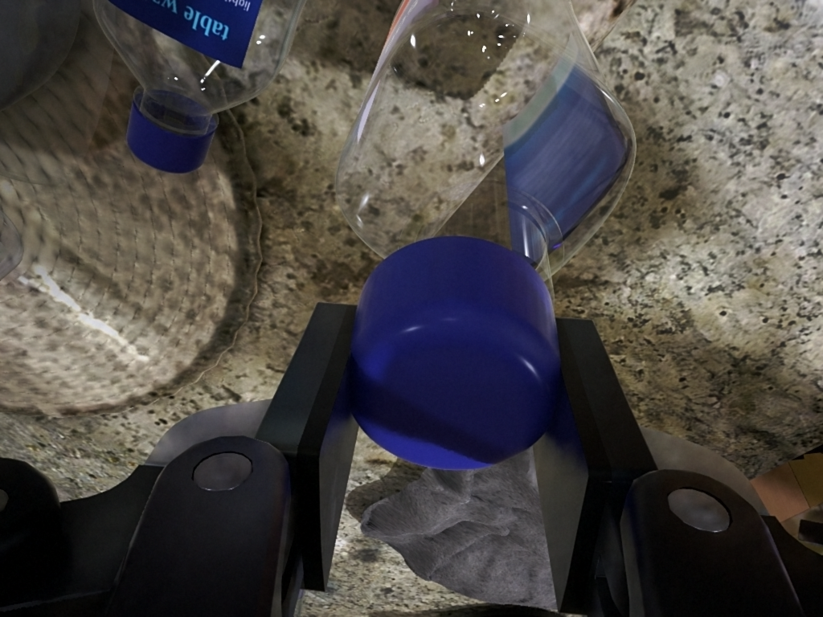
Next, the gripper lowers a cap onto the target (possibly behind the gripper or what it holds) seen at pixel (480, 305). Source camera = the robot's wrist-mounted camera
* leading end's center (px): (454, 319)
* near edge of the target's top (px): (482, 243)
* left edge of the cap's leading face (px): (358, 318)
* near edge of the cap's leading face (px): (454, 234)
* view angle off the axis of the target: 39°
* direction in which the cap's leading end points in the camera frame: [0.08, -0.59, 0.81]

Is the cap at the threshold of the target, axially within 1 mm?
no
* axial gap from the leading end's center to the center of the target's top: 7.8 mm
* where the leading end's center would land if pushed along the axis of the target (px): (455, 290)
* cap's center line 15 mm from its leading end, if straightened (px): (451, 388)
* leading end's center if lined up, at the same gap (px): (480, 335)

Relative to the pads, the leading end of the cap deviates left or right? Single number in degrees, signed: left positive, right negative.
-1

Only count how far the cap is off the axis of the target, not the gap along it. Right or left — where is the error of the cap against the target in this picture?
Left

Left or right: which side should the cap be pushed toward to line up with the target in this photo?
right

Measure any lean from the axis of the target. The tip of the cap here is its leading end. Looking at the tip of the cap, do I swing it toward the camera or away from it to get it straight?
Toward

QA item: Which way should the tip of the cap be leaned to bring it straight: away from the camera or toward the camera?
The tip should be leaned 4° toward the camera.

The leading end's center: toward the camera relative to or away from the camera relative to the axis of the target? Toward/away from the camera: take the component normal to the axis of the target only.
toward

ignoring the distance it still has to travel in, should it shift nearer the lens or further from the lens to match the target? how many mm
further from the lens, 3.2 mm
